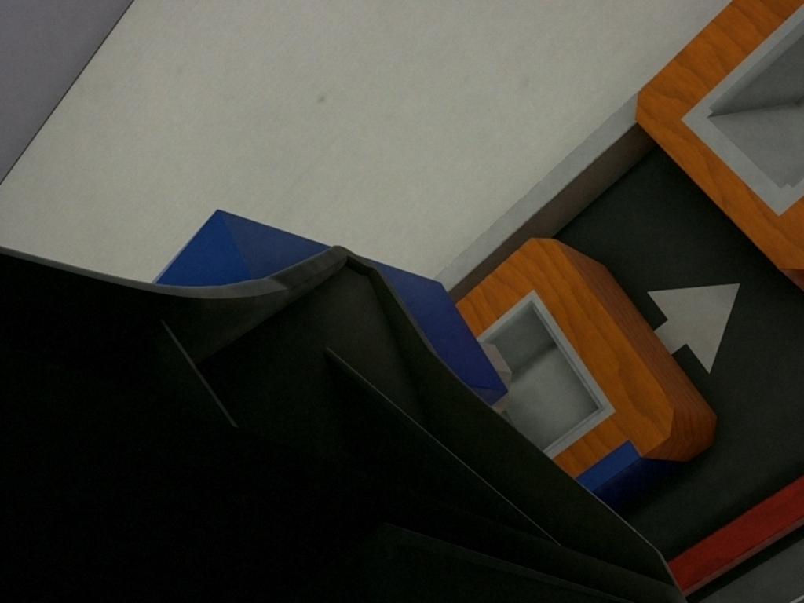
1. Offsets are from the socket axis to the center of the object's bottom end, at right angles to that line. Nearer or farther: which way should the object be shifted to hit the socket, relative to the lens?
Nearer
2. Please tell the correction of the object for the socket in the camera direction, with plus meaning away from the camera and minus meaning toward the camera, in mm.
-2.4 mm
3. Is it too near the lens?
No
